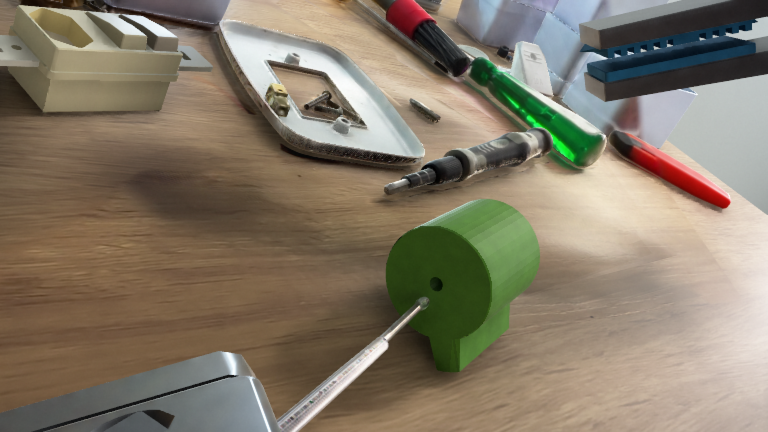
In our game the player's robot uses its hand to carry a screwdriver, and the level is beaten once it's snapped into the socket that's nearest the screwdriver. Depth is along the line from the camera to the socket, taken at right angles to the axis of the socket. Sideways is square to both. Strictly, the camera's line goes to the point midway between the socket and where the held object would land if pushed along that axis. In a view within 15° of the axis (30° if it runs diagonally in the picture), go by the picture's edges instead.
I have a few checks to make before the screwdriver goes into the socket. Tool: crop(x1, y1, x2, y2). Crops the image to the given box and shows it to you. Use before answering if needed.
crop(370, 260, 470, 360)
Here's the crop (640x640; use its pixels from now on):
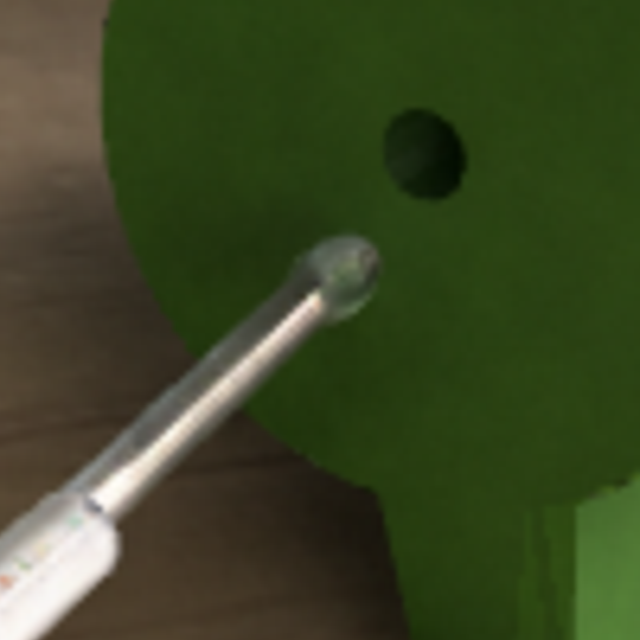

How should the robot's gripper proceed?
Tilt the screwdriver's tail end 4.7° toward the top of the picture, pivoting on its leading end. Move the screwdriver 3 mm toward the top of the picture and 7 mm toward the viewer. Then push it straight in.

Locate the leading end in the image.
(355, 260)

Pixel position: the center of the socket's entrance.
(423, 155)

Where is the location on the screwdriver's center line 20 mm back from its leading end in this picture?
(189, 408)

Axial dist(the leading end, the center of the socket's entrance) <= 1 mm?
yes

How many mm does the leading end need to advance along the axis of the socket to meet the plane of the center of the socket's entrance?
0 mm

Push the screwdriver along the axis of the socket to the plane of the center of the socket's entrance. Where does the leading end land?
(356, 260)
